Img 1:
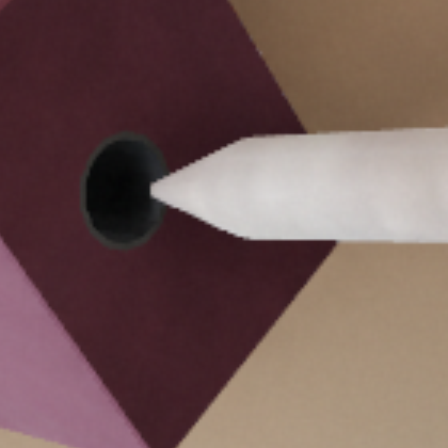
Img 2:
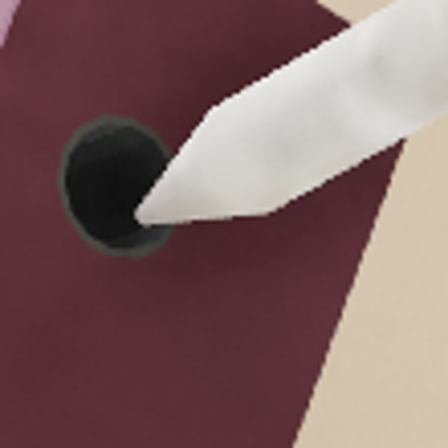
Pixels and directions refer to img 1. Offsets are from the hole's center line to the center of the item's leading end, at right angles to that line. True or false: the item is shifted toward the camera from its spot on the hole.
False

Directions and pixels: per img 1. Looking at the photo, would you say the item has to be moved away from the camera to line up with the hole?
No

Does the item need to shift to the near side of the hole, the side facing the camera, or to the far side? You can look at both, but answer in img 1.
near

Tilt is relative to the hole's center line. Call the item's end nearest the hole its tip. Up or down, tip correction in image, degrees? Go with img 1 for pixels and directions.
Up 4°

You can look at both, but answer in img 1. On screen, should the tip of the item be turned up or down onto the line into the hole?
up

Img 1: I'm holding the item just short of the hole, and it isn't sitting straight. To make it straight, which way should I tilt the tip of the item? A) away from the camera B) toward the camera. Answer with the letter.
B

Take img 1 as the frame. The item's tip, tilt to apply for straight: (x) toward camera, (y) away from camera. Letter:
x

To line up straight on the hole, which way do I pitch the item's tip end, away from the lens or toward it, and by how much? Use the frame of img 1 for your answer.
Toward the lens, 6°
